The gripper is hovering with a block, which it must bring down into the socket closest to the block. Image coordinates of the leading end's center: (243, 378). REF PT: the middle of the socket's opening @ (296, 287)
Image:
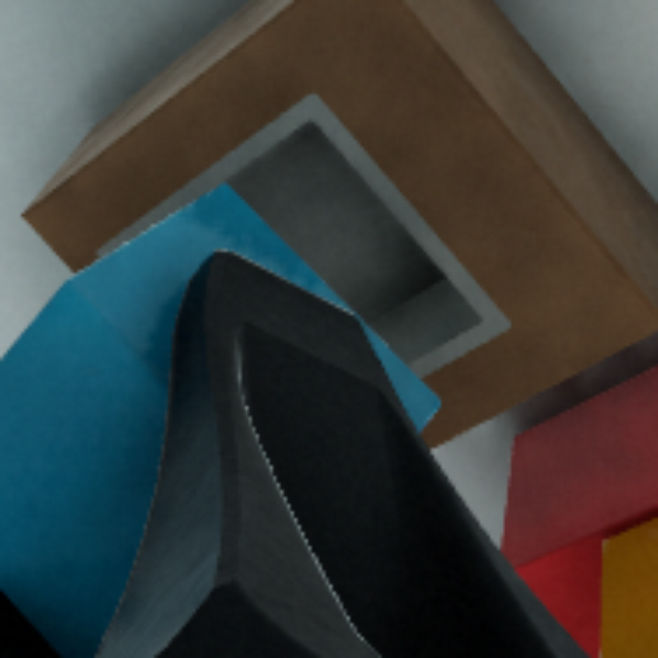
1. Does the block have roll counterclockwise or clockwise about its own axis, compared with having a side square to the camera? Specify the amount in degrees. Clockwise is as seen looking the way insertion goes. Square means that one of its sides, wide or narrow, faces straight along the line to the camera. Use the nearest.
counterclockwise, 2°
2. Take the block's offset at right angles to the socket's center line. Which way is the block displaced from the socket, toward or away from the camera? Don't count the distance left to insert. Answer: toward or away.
toward
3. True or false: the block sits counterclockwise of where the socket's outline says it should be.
True.
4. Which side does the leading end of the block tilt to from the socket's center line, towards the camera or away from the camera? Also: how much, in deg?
away, 4°
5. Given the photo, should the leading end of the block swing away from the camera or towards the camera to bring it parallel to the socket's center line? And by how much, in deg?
towards, 4°
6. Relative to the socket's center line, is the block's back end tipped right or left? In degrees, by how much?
left, 14°
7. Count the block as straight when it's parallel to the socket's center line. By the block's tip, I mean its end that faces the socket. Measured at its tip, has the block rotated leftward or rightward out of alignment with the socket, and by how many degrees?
Rightward, 14°
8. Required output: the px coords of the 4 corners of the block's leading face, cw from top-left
(226, 179), (444, 401), (260, 560), (70, 357)
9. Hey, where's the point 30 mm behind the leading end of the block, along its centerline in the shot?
(135, 477)
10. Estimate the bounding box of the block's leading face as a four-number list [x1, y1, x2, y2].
[70, 179, 444, 560]
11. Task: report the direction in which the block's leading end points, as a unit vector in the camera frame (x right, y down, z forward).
[0.48, -0.30, 0.83]
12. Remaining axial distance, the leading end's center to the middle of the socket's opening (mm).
30.1 mm
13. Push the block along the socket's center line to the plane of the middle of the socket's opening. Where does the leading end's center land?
(289, 270)
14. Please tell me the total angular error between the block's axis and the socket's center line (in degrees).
14°
